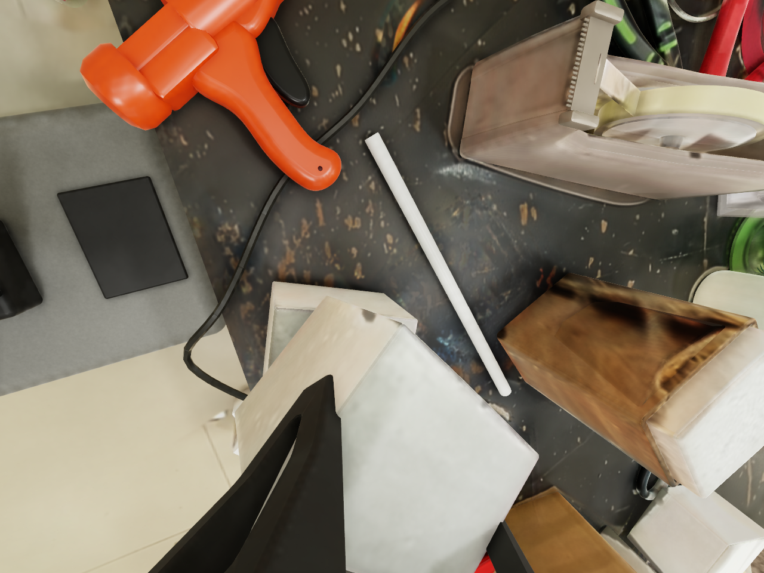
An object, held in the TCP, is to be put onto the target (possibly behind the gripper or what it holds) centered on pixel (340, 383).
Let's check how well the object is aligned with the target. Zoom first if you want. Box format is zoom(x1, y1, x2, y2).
zoom(210, 133, 650, 573)
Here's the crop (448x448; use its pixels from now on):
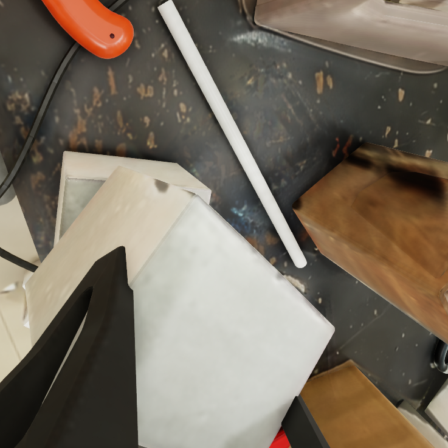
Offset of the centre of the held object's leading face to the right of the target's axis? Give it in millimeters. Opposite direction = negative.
-1
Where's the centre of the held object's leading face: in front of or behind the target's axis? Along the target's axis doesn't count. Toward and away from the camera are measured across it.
In front
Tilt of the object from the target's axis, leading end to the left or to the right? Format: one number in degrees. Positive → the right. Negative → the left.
-10.3
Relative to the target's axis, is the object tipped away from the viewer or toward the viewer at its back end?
Toward
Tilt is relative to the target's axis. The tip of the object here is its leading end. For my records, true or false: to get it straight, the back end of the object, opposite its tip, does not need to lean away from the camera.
False
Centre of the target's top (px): [133, 254]
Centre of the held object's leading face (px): [135, 265]
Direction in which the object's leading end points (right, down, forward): [-0.42, -0.08, 0.90]
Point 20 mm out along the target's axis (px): [140, 273]
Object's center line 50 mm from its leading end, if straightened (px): [160, 331]
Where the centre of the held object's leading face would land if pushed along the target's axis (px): [130, 250]
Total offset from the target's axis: 3 mm
